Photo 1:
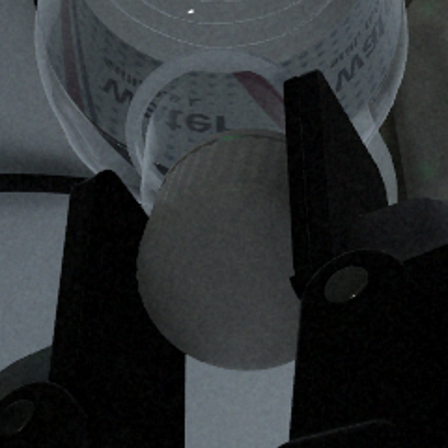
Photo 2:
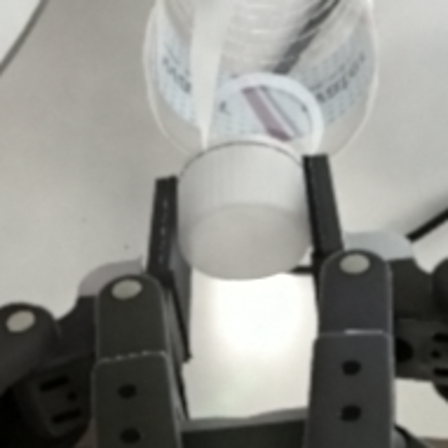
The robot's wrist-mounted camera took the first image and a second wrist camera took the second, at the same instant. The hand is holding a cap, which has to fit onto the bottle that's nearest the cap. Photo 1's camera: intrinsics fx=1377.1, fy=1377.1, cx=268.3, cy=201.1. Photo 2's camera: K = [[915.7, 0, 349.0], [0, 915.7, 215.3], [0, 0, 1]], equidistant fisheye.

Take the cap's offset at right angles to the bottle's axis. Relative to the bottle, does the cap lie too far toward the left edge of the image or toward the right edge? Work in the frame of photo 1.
It lies too far toward the right edge.
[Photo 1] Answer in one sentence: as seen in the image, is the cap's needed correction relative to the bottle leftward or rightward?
Its needed correction is leftward.
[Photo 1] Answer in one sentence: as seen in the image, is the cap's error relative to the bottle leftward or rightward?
Its error is rightward.
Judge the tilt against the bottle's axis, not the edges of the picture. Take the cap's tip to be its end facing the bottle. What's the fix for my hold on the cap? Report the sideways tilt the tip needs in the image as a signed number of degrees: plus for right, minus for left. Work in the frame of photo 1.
-7°
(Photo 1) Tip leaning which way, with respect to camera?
Away from the camera.
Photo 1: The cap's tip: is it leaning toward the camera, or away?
away
